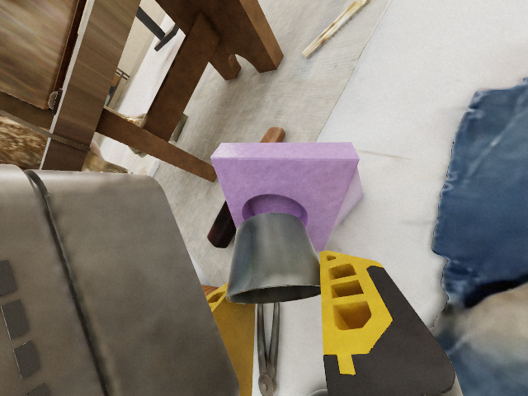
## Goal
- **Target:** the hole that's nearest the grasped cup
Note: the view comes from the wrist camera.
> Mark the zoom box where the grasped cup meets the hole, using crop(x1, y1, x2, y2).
crop(150, 130, 350, 330)
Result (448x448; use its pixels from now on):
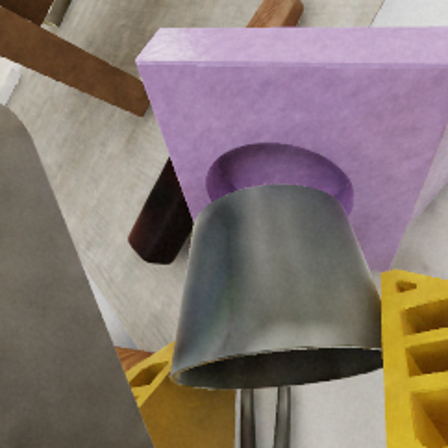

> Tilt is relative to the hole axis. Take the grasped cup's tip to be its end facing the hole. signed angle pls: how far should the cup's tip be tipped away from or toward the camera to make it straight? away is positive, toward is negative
+4°

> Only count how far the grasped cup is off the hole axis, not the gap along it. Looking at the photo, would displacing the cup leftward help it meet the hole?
No

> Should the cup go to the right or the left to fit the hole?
It should go to the right.

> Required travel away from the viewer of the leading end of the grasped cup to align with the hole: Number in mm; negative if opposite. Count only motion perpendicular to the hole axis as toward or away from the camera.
7.3

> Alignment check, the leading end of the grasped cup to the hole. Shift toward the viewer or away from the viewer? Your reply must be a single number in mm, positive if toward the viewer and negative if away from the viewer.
-7.3

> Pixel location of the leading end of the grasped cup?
(269, 223)

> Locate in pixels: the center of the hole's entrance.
(277, 196)

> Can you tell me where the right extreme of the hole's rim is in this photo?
(352, 209)

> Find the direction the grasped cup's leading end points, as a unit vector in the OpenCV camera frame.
[-0.07, -0.76, 0.64]

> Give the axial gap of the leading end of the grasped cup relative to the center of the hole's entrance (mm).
17.5

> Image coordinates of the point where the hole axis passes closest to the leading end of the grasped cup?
(271, 235)

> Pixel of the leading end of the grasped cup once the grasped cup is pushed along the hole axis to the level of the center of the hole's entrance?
(276, 184)
